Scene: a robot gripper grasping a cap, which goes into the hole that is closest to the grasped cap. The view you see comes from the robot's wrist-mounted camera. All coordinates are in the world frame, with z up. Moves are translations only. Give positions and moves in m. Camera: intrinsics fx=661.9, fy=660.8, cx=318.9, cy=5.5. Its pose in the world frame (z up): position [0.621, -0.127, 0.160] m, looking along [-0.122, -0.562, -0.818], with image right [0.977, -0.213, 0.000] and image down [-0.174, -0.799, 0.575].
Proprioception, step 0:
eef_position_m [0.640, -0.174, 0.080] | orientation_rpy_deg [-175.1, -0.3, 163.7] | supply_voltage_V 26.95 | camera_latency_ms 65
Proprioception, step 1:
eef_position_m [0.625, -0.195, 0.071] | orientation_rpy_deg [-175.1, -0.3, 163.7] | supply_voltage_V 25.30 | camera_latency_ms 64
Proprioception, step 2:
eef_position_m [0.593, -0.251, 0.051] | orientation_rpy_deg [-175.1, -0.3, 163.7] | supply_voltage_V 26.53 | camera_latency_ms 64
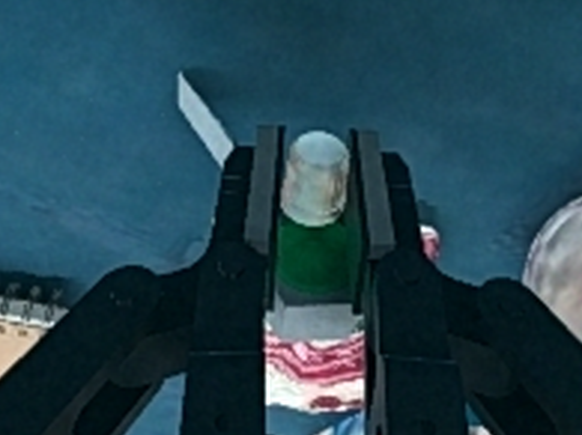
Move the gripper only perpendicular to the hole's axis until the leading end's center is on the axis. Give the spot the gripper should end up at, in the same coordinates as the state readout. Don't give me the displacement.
[0.595, -0.252, 0.060]
